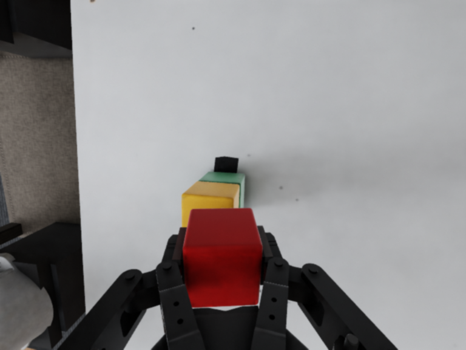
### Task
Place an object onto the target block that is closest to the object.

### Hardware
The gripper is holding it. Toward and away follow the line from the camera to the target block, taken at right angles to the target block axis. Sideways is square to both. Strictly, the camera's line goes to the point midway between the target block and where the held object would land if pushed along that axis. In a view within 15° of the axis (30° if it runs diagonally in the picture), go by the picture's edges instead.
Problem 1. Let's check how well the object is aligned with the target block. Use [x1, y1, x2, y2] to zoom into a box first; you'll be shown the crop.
[140, 150, 300, 310]
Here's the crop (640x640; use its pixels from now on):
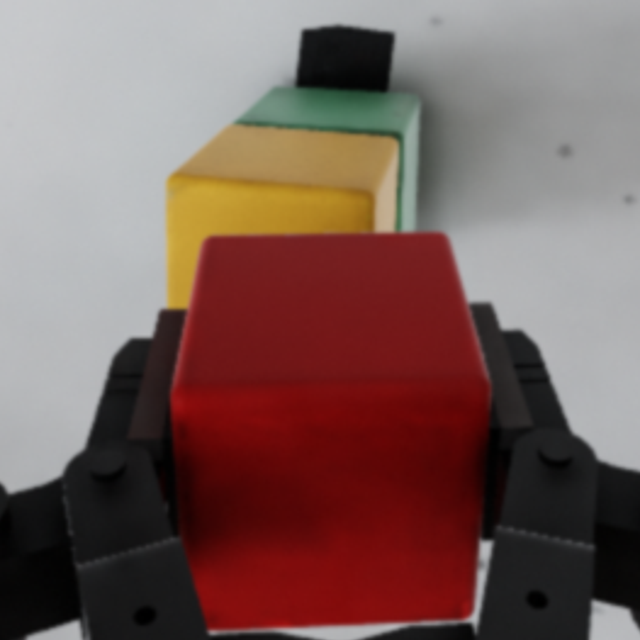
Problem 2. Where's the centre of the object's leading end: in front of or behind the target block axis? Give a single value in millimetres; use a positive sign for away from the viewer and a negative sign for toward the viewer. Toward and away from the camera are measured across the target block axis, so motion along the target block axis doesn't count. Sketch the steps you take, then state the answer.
Leading end at [326, 335], target block at [265, 285]
Gap along the axis ≈ 22.7 mm
Pushed straight on, it lands at [345, 287]
Its miss has a component of 34.9 px toward the viewer
Scale that way ≈ 4.12 px/mm
Offset = 34.9 / 4.12 = 8.5 mm
Answer: -8.5
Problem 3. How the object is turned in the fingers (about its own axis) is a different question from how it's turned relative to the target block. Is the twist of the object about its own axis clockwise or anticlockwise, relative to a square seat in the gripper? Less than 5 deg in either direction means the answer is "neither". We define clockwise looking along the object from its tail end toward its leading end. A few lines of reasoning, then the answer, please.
Across its leading end, its midline runs from [207, 337] to [443, 332]
Square in the fingers, that would run from [207, 337] to [443, 332]
So it's rolled about 0°
Answer: neither
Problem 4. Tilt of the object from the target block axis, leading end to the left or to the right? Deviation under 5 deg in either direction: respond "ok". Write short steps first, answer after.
Leading end at [326, 335]
30 mm back along its center line: [330, 440]
If it were straight, that would be at [292, 418]
The difference has a component of 43.8 px to the right
At about 5.99 px/mm, that's 43.8 / 5.99 = 7.3 mm
Its tail end leans asin(7.3 / 30) = 14° that way, so its leading end points to the left
Answer: left
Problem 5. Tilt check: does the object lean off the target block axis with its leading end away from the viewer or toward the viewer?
toward
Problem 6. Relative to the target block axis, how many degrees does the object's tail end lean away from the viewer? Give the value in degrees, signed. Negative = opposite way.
2
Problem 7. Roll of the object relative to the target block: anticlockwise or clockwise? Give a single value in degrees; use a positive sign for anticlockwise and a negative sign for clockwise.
1
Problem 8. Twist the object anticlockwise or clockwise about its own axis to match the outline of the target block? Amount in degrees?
clockwise, 1 deg
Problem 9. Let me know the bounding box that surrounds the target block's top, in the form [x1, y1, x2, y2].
[163, 176, 373, 392]
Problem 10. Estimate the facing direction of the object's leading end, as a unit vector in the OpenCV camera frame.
[-0.06, -0.36, 0.93]
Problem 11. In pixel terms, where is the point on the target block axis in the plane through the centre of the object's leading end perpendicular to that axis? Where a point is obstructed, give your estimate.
[237, 332]
